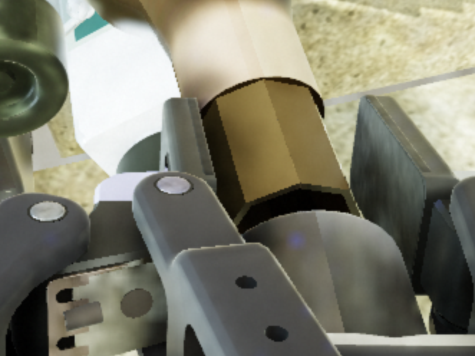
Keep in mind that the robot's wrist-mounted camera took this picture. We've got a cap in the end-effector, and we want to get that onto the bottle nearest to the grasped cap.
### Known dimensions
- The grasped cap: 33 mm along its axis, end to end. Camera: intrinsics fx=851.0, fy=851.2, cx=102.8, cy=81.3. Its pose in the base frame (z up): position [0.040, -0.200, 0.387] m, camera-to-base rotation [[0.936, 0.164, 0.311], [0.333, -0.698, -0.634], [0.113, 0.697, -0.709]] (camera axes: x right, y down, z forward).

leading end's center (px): x=305, y=268

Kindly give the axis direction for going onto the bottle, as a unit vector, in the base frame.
[0.00, 0.00, -1.00]
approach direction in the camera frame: [-0.11, -0.70, 0.71]

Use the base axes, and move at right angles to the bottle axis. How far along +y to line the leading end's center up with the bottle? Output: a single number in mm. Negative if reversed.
-3.0

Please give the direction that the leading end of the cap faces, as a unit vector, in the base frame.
[0.14, -0.05, -0.99]
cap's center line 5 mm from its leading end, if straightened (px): x=314, y=294

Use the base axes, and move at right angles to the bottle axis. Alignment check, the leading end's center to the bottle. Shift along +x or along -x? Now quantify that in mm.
+x, 2.5 mm

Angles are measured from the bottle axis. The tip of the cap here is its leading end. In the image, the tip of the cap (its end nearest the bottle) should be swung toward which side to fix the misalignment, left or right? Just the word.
left

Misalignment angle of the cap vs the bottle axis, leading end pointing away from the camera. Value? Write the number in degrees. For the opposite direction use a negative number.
7

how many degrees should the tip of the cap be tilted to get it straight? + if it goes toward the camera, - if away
+7°
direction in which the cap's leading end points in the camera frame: [0.01, -0.63, 0.77]
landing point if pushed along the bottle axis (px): x=288, y=216
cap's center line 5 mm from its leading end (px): x=311, y=292
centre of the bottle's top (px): x=292, y=227
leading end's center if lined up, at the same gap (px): x=309, y=279

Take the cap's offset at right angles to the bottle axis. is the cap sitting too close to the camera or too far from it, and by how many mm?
too close to the camera, 3.9 mm
